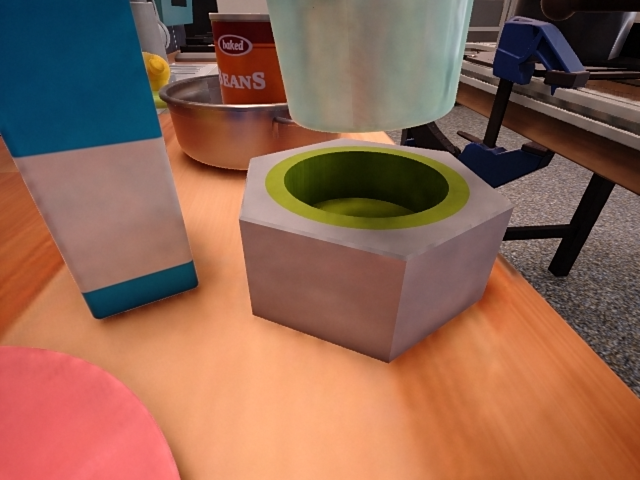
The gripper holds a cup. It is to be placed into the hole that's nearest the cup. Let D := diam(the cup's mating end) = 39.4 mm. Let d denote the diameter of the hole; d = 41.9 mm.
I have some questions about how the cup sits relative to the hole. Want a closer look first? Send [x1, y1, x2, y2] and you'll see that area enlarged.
[190, 0, 530, 340]
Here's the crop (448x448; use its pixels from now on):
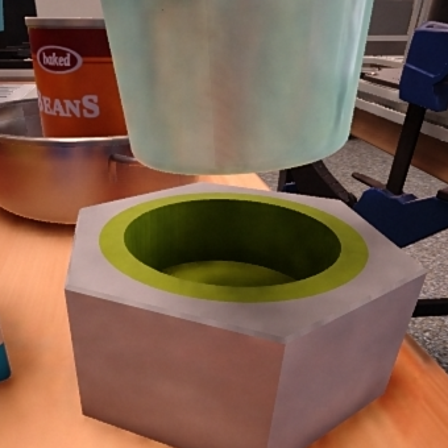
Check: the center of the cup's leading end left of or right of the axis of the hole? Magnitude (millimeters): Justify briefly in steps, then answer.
Bottom at (236, 149), hole at (230, 234)
Gap along the axis ≈ 15.8 mm
Pushed straight in, it lands at (229, 232)
Its miss has a component of 0.4 px left
Scale that way ≈ 5.09 px/mm
Offset = 0.4 / 5.09 = 0.1 mm
Answer: 0.1 mm left
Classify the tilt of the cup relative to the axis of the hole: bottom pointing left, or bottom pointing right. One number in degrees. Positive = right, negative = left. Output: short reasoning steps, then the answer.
Bottom at (236, 149)
20 mm back along its center line: (234, 16)
If it were straight, that would be at (247, 15)
The difference has a component of 13.0 px left
At about 6.49 px/mm, that's 13.0 / 6.49 = 2.0 mm
Its back end leans asin(2.0 / 20) = 6° that way, so its bottom points right
Answer: 6
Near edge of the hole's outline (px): (225, 286)
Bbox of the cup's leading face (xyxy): [134, 129, 346, 179]
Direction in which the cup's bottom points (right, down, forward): [0.09, 0.85, 0.52]
